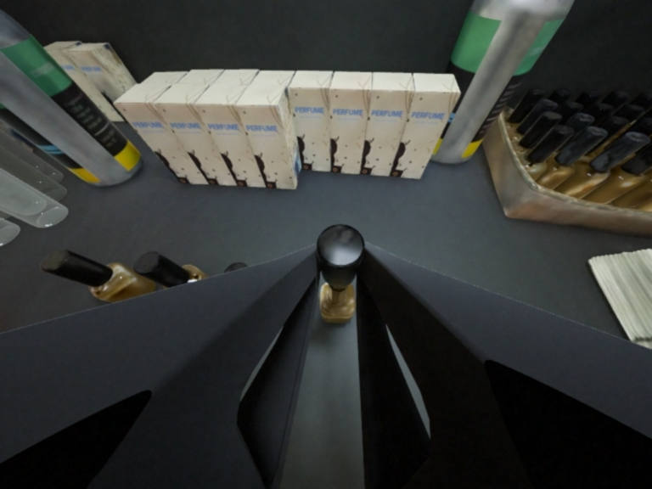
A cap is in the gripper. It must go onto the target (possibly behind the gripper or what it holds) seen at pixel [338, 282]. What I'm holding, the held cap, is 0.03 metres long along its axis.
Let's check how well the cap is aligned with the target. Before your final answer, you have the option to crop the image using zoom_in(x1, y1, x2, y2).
zoom_in(250, 220, 380, 350)
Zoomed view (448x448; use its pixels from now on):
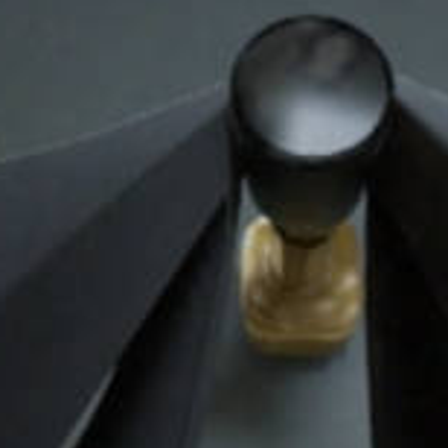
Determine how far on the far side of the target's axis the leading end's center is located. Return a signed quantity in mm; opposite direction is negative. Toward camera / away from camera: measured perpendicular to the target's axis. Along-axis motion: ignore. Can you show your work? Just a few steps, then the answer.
Leading end at (305, 175), target at (304, 215)
Gap along the axis ≈ 23.9 mm
Pushed straight on, it lands at (301, 234)
Its miss has a component of 19.3 px toward the camera
Scale that way ≈ 5.87 px/mm
Offset = 19.3 / 5.87 = 3.3 mm
=> -3.3
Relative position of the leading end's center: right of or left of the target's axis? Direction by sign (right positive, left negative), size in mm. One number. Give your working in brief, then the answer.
Leading end at (305, 175), target at (304, 215)
Gap along the axis ≈ 23.9 mm
Pushed straight on, it lands at (301, 234)
Its miss has a component of 1.7 px left
Scale that way ≈ 6.08 px/mm
Offset = 1.7 / 6.08 = 0.3 mm
=> -0.3
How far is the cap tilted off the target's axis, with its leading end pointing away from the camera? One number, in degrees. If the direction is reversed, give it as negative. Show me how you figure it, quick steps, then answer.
If it were straight, the cap would be seen about 23° from end-on
It's seen about 16° from end-on
Its top leans 23 - 16 = 7° toward the camera, so its leading end points away from the camera
=> +7
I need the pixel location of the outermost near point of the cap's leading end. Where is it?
(301, 235)
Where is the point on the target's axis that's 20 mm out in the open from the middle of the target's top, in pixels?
(308, 165)
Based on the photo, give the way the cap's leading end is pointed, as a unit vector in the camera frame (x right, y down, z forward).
[0.04, 0.41, 0.91]
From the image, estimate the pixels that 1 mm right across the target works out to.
6.0
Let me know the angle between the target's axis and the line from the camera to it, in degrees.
20
